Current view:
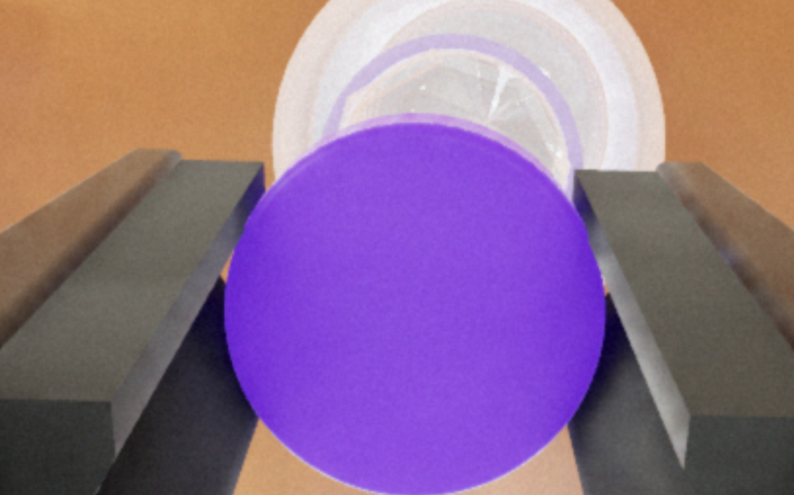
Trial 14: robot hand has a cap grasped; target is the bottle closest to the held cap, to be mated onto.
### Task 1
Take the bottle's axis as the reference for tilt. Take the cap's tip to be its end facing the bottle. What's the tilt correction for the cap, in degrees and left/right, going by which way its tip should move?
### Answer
4° right

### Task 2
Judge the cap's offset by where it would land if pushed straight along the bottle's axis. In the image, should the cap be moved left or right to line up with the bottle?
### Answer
Right

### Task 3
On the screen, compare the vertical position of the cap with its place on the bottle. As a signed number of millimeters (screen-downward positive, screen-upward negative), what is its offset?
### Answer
+9 mm

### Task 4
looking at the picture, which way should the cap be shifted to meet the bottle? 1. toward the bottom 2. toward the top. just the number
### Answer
2

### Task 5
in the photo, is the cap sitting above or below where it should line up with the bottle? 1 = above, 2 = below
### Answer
2
